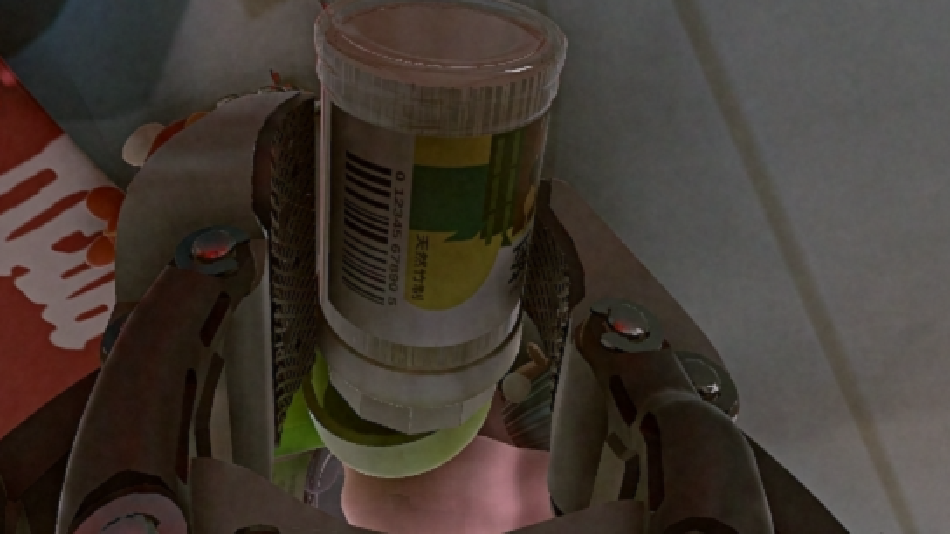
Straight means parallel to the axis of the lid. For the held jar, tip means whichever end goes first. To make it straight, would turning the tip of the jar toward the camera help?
Yes

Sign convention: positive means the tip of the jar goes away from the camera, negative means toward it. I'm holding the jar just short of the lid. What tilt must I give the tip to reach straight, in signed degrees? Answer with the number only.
-3

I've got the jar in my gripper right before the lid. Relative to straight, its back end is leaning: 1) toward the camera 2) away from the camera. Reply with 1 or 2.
1

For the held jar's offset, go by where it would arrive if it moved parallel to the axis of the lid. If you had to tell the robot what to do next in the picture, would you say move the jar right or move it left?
I'd say move it left.

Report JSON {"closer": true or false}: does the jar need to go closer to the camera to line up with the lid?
{"closer": false}

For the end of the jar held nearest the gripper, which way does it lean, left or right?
right

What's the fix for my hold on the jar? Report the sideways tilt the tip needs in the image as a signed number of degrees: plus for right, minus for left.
13°
